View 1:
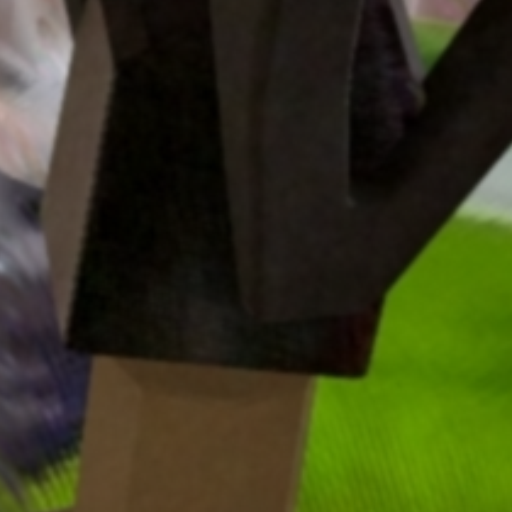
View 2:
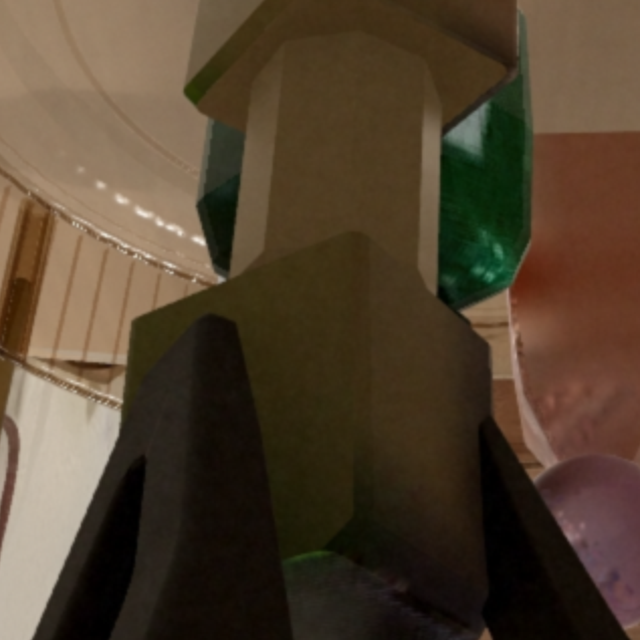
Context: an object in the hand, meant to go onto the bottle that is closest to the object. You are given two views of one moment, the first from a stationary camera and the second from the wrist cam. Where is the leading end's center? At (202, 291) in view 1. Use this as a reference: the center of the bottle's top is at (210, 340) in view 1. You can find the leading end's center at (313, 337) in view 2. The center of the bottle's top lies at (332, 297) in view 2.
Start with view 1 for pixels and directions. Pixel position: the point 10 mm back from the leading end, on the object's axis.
(220, 206)
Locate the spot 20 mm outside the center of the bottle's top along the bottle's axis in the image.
(235, 175)
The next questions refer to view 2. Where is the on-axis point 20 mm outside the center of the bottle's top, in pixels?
(321, 460)
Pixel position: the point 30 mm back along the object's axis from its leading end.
(302, 593)
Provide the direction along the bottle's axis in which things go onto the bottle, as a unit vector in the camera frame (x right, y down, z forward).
[0.03, -0.85, 0.52]
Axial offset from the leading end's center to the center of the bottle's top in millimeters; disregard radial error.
5.3 mm
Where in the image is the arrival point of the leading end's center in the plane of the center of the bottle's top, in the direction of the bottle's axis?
(317, 296)
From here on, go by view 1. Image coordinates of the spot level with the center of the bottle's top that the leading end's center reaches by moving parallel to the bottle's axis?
(195, 333)
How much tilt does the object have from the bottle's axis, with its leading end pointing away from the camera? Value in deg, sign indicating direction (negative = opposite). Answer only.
-3
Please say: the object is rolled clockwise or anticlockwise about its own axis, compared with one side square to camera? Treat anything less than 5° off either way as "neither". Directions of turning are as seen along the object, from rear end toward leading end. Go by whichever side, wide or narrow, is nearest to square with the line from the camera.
Anticlockwise
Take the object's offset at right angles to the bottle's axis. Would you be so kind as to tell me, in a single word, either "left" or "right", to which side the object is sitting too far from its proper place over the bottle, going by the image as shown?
left
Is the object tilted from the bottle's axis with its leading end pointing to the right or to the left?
Left
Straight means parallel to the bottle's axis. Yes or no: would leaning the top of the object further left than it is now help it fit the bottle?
yes
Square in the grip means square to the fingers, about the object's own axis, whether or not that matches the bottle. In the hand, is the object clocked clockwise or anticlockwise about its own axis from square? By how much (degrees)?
Clockwise, 23°
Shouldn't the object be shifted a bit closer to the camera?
Yes
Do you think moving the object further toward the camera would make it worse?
No
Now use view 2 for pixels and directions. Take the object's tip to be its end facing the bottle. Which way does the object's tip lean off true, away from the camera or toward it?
Away
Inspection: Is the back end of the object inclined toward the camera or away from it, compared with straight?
The back end is inclined 4° toward the camera.
